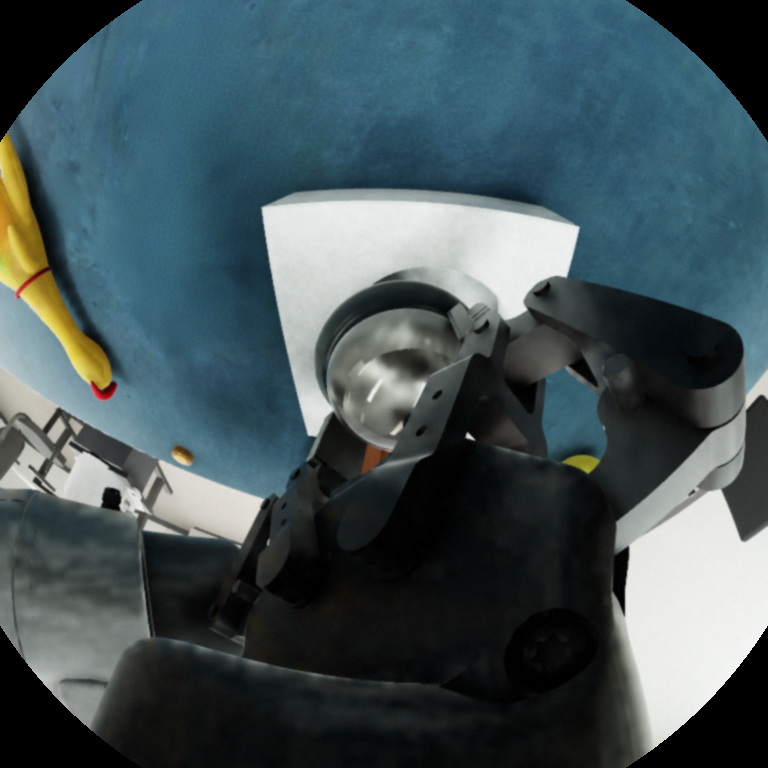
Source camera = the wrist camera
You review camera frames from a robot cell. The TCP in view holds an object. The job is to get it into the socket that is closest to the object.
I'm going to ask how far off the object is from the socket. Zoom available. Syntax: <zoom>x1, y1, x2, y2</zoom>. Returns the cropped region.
<zoom>220, 160, 600, 540</zoom>
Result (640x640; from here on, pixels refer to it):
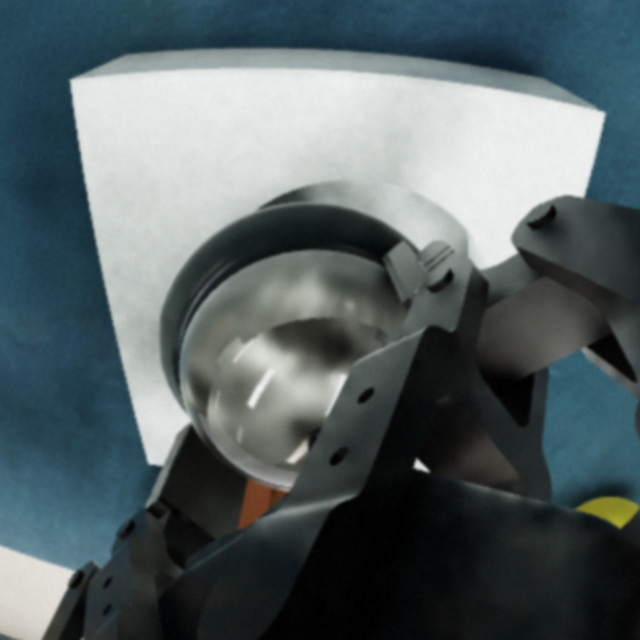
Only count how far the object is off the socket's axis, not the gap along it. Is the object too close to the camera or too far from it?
Too far
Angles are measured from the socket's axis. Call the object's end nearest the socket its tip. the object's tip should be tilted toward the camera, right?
yes
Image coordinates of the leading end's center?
(305, 343)
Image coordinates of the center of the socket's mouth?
(350, 317)
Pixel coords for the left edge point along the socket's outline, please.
(206, 318)
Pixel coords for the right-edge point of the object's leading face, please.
(444, 335)
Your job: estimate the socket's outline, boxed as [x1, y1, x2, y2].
[206, 179, 492, 418]
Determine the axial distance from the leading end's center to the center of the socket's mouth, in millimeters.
8.0 mm
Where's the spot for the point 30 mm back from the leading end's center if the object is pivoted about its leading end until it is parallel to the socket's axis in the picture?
(300, 422)
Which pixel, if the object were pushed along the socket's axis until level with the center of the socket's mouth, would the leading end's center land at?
(306, 326)
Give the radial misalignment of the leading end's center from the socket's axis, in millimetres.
13.1 mm
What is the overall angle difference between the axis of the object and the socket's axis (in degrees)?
11°
